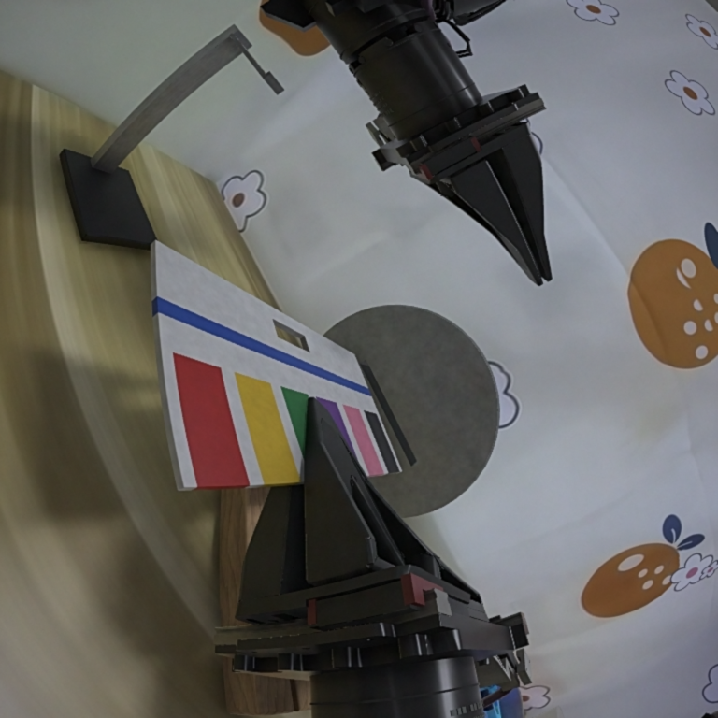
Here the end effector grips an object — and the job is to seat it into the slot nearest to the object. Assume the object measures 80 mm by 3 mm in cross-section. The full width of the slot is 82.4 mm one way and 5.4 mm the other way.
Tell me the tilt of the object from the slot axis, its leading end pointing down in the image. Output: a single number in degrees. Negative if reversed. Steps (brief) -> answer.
Leading end at (375, 411)
50 mm back along its center line: (335, 399)
If it were straight, that would be at (344, 414)
The difference has a component of 15.2 px up in the image
At about 2.07 px/mm, that's 15.2 / 2.07 = 7.3 mm
Its tail end leans asin(7.3 / 50) = 8° that way, so its leading end points down in the image
Final answer: 8

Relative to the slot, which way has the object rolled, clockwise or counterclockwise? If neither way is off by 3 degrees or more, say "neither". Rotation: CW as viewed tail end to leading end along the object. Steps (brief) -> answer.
Across its leading end, its midline runs from (352, 355) to (399, 471)
Matched to the slot, that would run from (351, 356) to (401, 471)
So it's rolled about 1° clockwise
Final answer: neither

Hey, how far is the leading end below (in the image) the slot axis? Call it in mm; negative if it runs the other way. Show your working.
Leading end at (375, 411), slot at (388, 412)
Gap along the axis ≈ 36.6 mm
Pushed straight in, it lands at (390, 409)
Its miss has a component of 3.4 px up in the image
Scale that way ≈ 1.43 px/mm
Offset = 3.4 / 1.43 = 2.4 mm
Final answer: -2.4

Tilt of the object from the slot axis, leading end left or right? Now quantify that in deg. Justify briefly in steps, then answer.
Leading end at (375, 411)
50 mm back along its center line: (335, 399)
If it were straight, that would be at (344, 414)
The difference has a component of 9.4 px left
At about 1.92 px/mm, that's 9.4 / 1.92 = 4.9 mm
Its tail end leans asin(4.9 / 50) = 6° that way, so its leading end points right
Final answer: 6 degrees right

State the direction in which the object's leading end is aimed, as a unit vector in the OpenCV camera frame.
[0.42, 0.24, 0.88]

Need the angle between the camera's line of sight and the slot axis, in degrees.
15
